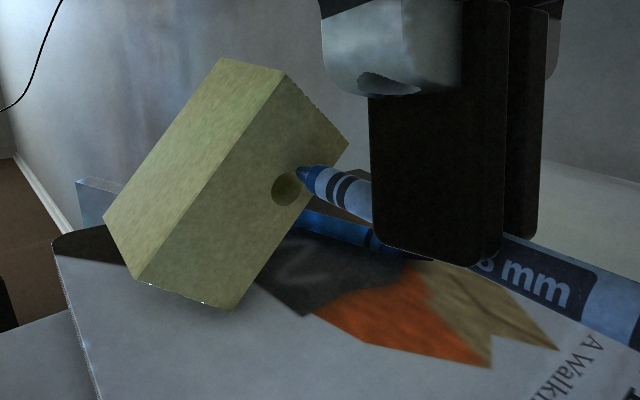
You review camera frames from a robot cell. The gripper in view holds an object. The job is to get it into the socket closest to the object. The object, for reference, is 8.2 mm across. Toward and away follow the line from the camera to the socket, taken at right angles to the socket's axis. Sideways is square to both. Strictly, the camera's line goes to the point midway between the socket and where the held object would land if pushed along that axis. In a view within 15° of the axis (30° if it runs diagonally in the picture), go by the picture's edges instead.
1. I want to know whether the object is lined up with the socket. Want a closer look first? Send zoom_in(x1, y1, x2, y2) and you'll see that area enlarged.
zoom_in(260, 100, 390, 230)
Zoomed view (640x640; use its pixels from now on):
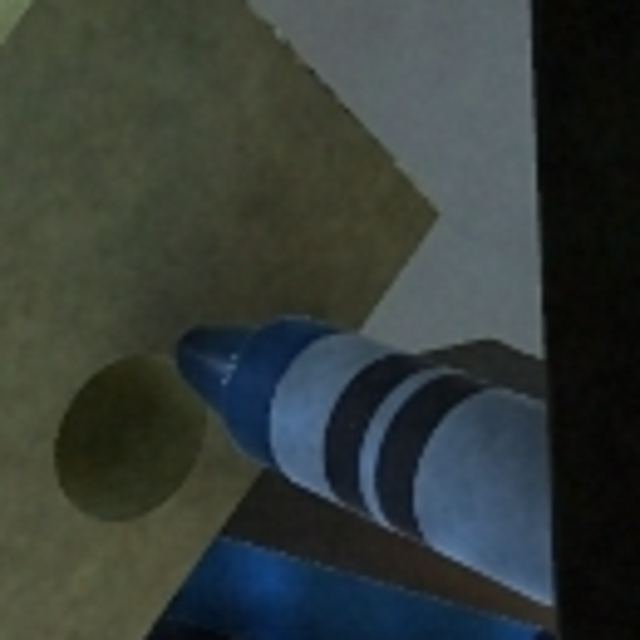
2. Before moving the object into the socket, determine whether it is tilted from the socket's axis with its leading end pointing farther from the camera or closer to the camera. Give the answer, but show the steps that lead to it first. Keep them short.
Leading end at (190, 349)
20 mm back along its center line: (427, 451)
If it were straight, that would be at (423, 477)
The difference has a component of 8.7 px closer to the camera
At about 14.26 px/mm, that's 8.7 / 14.26 = 0.6 mm
Its tail end leans asin(0.6 / 20) = 2° that way, so its leading end points farther from the camera
=> farther
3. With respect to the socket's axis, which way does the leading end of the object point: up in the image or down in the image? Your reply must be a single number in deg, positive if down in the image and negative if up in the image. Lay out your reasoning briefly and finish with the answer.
Leading end at (190, 349)
20 mm back along its center line: (427, 451)
If it were straight, that would be at (423, 477)
The difference has a component of 24.0 px up in the image
At about 20.9 px/mm, that's 24.0 / 20.9 = 1.1 mm
Its tail end leans asin(1.1 / 20) = 3° that way, so its leading end points down in the image
=> +3
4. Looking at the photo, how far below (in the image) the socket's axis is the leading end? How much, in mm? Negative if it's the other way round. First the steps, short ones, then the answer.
Leading end at (190, 349), socket at (132, 439)
Gap along the axis ≈ 1.5 mm
Pushed straight in, it lands at (175, 341)
Its miss has a component of 105.6 px up in the image
Scale that way ≈ 17.8 px/mm
Offset = 105.6 / 17.8 = 5.9 mm
=> -5.9
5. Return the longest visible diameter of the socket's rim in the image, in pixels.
178
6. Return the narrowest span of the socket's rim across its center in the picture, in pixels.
138
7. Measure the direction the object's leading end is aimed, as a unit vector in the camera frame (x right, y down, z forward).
[-0.61, -0.30, 0.74]
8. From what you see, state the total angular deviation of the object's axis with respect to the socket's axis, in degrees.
4
